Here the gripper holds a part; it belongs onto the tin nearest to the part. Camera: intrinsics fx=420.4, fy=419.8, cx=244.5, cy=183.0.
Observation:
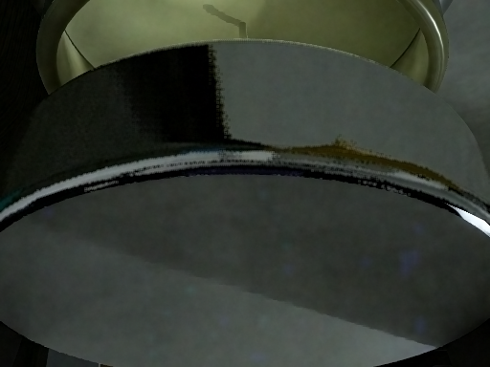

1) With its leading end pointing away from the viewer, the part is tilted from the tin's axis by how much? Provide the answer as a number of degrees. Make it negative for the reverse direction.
16

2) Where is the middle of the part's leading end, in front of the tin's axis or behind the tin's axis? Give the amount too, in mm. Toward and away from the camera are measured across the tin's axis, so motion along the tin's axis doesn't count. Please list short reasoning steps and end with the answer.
Leading end at [243, 229], tin at [243, 106]
Gap along the axis ≈ 20.1 mm
Pushed straight on, it lands at [242, 109]
Its miss has a component of 2.9 px away from the viewer
Scale that way ≈ 3.27 px/mm
Offset = 2.9 / 3.27 = 0.9 mm
Final answer: behind, 0.9 mm

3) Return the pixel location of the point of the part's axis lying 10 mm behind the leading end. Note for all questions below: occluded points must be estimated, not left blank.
[243, 295]

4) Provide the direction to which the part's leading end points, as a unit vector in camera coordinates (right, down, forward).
[0.00, -0.80, 0.61]

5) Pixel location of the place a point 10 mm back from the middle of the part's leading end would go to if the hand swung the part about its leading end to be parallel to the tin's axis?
[243, 300]

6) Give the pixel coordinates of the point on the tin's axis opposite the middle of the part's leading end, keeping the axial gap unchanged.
[243, 227]
